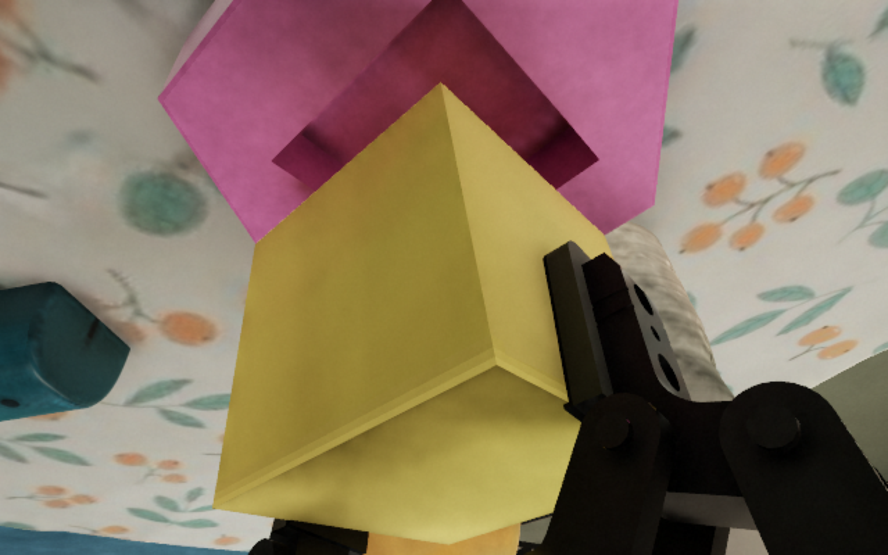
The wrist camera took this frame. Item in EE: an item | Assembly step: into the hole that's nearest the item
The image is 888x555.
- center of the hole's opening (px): (441, 160)
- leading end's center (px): (435, 240)
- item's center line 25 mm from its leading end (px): (444, 312)
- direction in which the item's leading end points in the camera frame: [-0.10, -0.78, 0.62]
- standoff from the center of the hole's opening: 26.0 mm
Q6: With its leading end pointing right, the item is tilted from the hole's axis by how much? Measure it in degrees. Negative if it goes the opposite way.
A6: +0.5
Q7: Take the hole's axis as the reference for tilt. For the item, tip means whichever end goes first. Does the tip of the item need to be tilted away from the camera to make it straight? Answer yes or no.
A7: yes
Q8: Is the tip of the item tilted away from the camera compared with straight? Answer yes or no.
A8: no
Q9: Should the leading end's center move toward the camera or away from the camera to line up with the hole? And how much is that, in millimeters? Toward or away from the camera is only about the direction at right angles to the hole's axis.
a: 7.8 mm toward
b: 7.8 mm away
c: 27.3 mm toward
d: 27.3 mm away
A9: a
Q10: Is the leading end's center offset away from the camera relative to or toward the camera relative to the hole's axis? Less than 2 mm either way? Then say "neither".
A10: away
